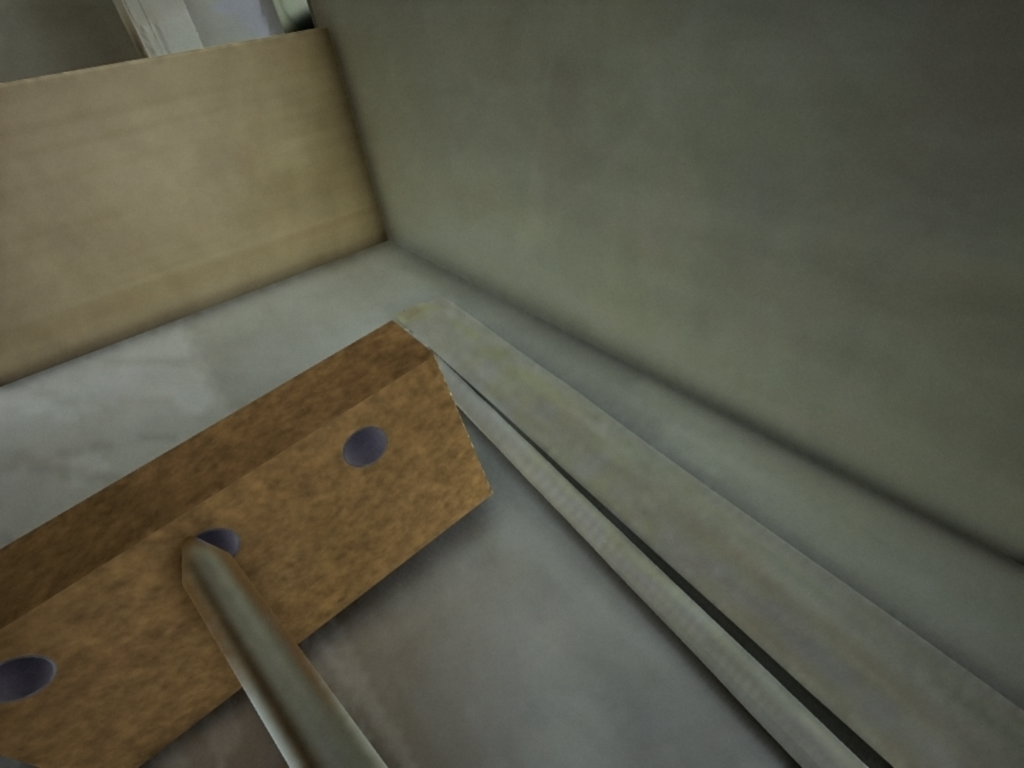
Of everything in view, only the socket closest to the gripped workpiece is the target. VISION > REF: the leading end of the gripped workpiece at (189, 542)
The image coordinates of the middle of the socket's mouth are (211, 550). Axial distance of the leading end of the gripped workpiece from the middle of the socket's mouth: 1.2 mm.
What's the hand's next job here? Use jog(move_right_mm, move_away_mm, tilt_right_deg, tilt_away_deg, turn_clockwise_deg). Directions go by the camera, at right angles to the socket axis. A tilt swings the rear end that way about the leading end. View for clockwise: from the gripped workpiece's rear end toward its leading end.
jog(2.4, 4.0, -10, 4, 0)

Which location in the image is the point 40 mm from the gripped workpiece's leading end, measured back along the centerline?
(326, 745)

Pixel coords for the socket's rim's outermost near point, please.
(206, 532)

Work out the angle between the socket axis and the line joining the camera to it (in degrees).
42 degrees

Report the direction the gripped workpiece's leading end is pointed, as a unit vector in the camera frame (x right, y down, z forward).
[-0.72, -0.31, 0.62]

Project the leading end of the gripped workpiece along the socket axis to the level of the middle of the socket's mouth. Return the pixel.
(187, 536)

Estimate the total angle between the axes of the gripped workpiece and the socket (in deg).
11 degrees
